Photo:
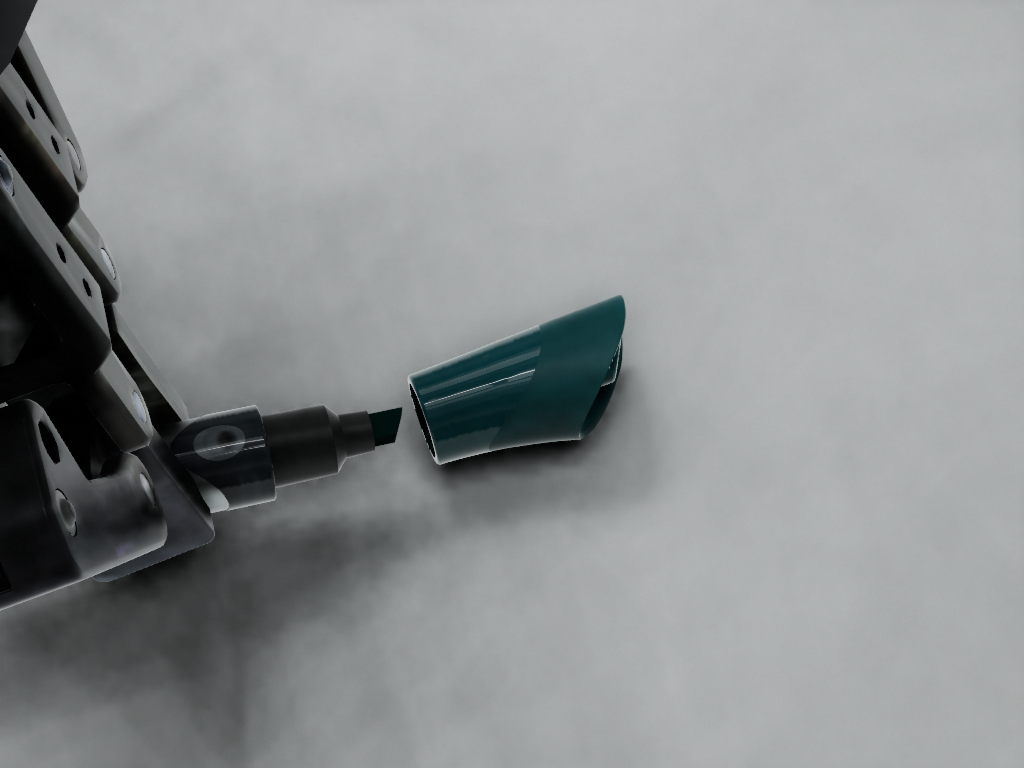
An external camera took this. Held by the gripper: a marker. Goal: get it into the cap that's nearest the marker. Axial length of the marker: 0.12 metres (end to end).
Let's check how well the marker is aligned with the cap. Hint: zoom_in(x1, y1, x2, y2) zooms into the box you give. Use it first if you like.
zoom_in(230, 270, 510, 550)
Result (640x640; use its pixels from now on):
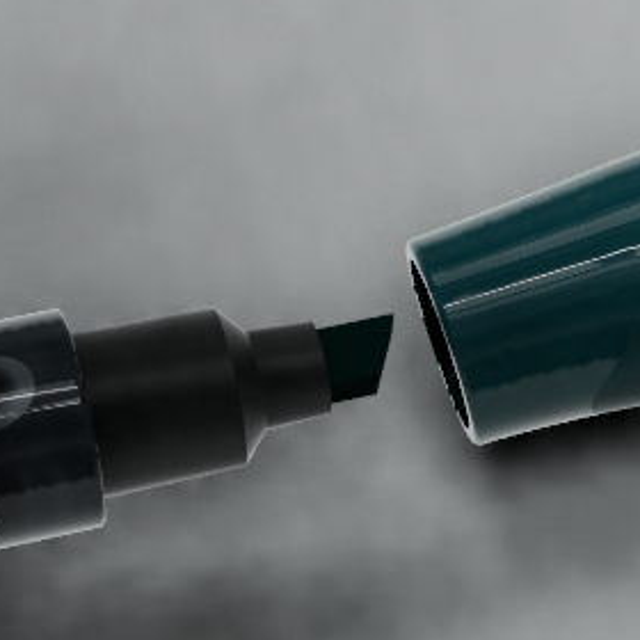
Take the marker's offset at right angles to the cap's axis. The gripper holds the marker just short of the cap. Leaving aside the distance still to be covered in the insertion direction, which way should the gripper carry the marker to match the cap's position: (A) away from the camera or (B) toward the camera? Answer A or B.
A
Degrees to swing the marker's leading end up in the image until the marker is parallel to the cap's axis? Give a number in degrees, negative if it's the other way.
7
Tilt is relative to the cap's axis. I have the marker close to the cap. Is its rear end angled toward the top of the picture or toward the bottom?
Top
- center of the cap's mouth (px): (439, 344)
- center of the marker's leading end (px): (397, 341)
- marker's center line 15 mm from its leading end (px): (201, 382)
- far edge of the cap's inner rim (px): (433, 346)
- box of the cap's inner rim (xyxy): [410, 258, 469, 429]
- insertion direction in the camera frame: [0.94, -0.32, 0.12]
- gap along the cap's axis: 3 mm
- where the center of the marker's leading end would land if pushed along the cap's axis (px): (439, 327)
